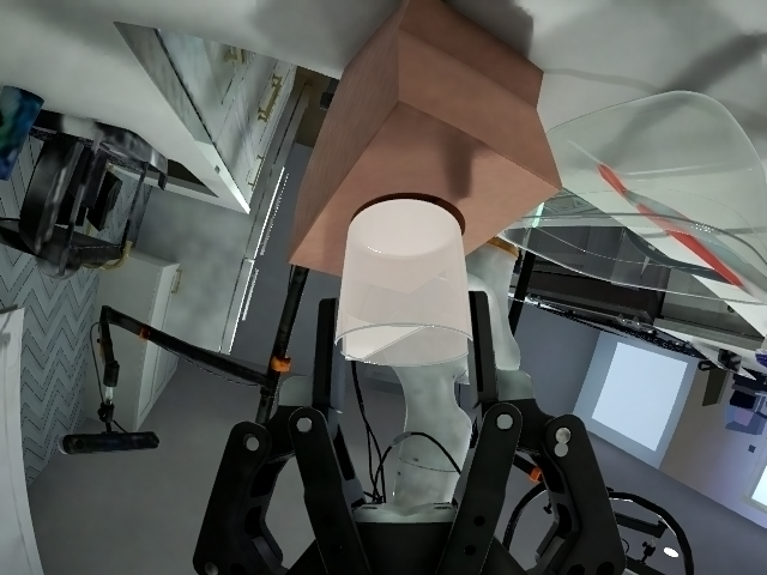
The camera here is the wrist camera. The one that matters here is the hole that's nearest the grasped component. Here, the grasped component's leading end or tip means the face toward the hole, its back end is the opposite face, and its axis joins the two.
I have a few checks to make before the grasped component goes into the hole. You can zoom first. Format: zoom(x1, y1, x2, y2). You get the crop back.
zoom(290, 100, 550, 360)
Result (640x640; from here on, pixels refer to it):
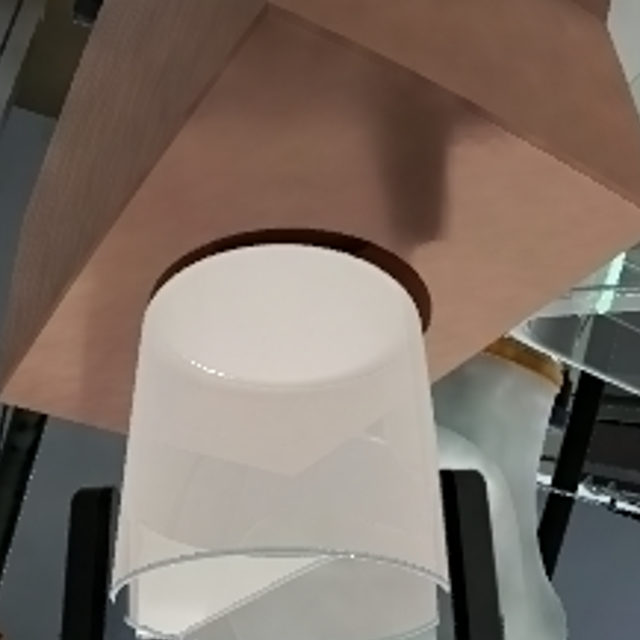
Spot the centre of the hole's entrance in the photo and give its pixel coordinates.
[289, 318]
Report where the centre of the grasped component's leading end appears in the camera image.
[281, 321]
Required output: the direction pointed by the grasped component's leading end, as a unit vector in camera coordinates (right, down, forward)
[0.02, -0.90, 0.43]
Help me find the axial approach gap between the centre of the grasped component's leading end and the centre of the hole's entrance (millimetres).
3.0
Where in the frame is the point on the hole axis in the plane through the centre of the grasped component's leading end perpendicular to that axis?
[290, 333]
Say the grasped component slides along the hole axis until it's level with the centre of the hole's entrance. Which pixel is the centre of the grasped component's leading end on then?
[281, 306]
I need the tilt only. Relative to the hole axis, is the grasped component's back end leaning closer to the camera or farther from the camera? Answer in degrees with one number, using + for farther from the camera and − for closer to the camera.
-0.3
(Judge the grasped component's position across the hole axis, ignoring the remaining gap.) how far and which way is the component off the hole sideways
1.3 mm left
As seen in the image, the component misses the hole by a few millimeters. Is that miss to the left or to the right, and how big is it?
To the left, 1.3 mm
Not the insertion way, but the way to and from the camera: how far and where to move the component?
3.4 mm farther from the camera
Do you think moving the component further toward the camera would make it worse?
Yes
